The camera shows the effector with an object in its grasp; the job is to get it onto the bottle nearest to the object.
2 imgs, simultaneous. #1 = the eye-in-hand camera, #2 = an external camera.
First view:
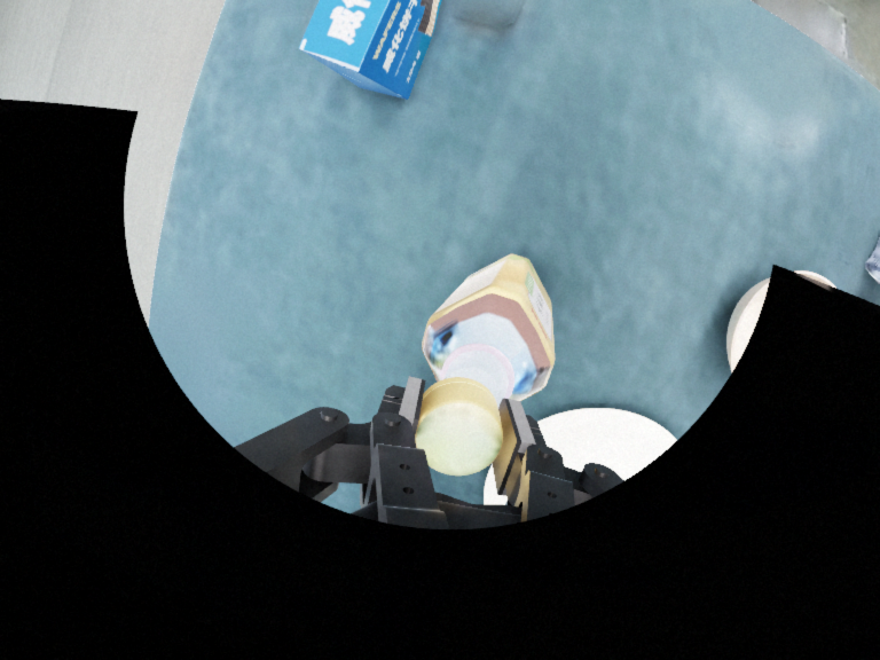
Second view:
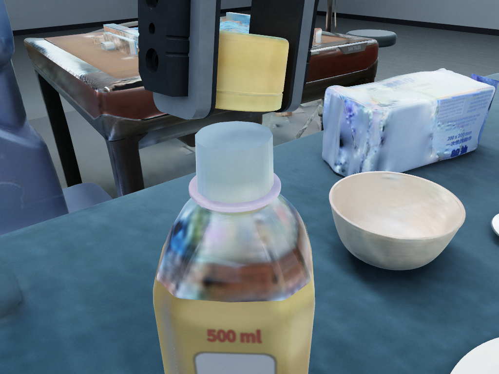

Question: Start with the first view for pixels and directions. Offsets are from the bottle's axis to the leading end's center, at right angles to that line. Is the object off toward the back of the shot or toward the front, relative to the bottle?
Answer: Toward the back
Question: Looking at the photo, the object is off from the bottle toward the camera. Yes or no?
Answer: No
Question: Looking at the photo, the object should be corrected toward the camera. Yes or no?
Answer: Yes
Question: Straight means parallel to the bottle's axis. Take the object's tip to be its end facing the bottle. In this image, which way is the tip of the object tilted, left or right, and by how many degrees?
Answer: Left, 12 degrees
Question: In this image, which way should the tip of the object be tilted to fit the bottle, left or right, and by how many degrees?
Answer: Right, 12 degrees
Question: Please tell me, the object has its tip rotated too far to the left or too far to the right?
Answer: Too far to the left.
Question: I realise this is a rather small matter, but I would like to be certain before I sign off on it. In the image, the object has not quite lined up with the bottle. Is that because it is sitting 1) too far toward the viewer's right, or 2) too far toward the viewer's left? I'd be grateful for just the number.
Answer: 2
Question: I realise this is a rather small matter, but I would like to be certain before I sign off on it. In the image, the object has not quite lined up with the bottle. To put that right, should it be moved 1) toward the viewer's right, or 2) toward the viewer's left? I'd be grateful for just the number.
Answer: 1
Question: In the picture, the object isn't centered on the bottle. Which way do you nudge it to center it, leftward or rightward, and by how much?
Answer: Rightward, 2 mm
